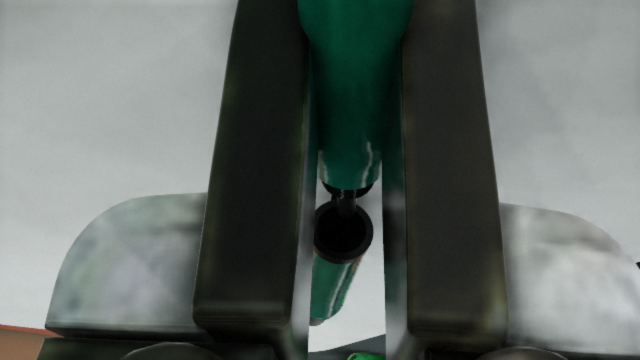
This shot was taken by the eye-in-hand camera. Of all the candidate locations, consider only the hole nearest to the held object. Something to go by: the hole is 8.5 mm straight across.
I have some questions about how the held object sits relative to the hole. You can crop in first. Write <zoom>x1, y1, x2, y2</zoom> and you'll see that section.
<zoom>250, 120, 430, 300</zoom>
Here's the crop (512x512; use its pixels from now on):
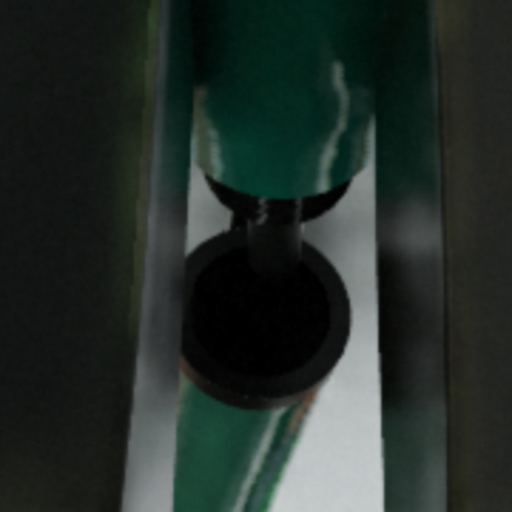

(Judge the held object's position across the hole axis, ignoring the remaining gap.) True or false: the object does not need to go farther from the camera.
True

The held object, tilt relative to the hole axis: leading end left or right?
Right

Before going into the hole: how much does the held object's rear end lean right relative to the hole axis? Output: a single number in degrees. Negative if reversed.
-5.3

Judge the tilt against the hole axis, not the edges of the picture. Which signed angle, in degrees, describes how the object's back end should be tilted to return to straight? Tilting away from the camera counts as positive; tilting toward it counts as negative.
+6.9°

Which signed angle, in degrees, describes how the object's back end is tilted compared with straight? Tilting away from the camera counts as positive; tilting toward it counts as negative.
-6.9°
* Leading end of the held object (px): [274, 256]
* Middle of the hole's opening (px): [260, 310]
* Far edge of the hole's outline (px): [279, 249]
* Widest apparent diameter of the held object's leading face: 52 px
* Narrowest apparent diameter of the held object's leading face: 49 px
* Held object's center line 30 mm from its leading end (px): [284, 22]
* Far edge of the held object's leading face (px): [281, 232]
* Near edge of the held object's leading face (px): [266, 279]
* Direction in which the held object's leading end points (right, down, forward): [0.03, 0.39, 0.92]
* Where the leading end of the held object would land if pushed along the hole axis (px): [272, 261]
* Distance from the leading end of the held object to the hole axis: 0.0034 m
